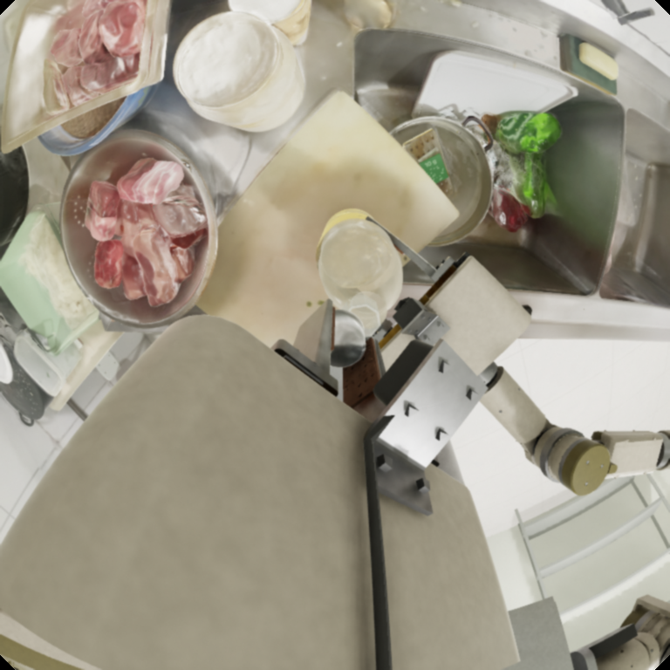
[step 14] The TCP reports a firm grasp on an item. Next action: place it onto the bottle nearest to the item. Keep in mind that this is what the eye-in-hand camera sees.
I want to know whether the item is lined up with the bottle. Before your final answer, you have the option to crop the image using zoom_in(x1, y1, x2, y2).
zoom_in(280, 260, 410, 390)
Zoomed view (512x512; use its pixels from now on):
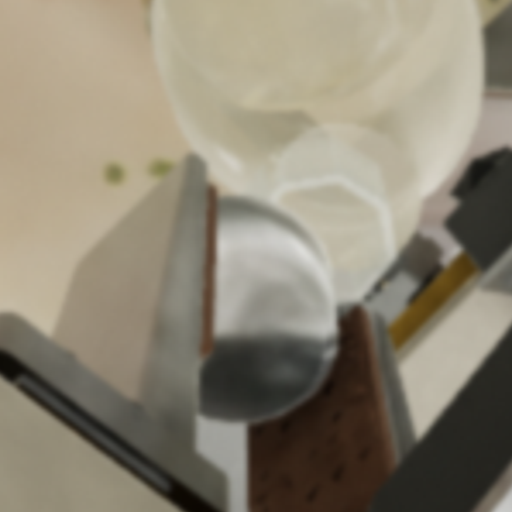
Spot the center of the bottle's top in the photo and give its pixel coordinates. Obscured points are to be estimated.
(322, 244)
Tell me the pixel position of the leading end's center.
(236, 281)
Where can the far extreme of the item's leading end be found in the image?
(244, 361)
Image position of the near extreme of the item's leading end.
(228, 195)
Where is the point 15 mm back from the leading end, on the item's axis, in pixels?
(235, 329)
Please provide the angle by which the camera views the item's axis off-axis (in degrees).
28.5
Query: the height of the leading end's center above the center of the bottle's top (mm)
3.9
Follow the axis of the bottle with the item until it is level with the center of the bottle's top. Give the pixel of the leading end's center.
(236, 269)
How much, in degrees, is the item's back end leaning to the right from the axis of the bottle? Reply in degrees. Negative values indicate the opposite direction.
-0.9
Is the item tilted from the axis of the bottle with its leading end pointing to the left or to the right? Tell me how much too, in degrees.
0.9° right
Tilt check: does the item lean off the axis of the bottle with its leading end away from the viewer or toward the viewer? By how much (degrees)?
0.2° away
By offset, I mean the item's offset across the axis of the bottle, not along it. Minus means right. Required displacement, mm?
-14.0 mm
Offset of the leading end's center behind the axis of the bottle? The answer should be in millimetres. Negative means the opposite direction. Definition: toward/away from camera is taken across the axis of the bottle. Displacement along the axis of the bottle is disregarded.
3.4
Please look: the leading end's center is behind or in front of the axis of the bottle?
Behind
